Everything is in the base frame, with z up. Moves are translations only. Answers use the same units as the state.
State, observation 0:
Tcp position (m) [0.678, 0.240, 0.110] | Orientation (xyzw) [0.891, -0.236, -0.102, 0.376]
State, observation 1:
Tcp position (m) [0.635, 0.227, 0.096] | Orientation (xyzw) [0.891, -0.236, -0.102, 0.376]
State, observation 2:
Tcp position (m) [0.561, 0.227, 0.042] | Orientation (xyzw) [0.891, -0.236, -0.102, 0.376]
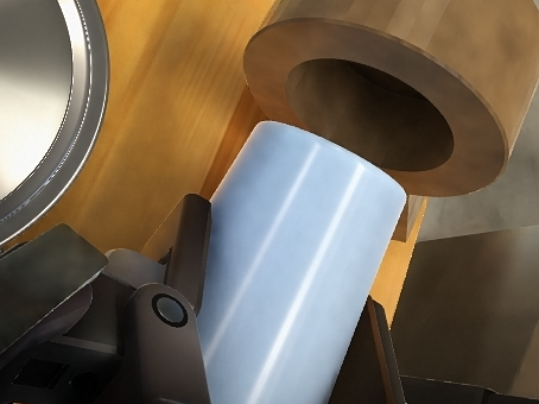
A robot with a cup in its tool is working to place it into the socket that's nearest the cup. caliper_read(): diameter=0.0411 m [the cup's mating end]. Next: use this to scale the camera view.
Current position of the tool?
[0.561, 0.227, 0.042]
